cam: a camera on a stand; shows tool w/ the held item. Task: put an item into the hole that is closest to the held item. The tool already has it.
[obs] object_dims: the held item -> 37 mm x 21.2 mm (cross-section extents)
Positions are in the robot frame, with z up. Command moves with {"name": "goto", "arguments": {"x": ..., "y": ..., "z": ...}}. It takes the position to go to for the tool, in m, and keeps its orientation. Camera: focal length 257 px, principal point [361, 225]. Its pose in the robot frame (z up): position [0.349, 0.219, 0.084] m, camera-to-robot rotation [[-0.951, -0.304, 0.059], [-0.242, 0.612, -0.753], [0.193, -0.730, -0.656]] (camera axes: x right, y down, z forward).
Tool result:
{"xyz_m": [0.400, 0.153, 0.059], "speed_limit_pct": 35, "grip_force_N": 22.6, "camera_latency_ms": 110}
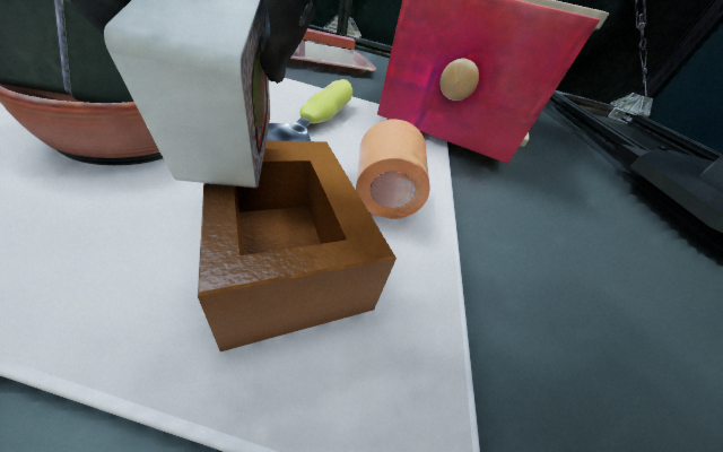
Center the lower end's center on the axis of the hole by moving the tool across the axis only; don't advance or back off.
{"name": "goto", "arguments": {"x": 0.377, "y": 0.163, "z": 0.059}}
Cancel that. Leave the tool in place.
{"name": "goto", "arguments": {"x": 0.400, "y": 0.153, "z": 0.059}}
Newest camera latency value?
110 ms
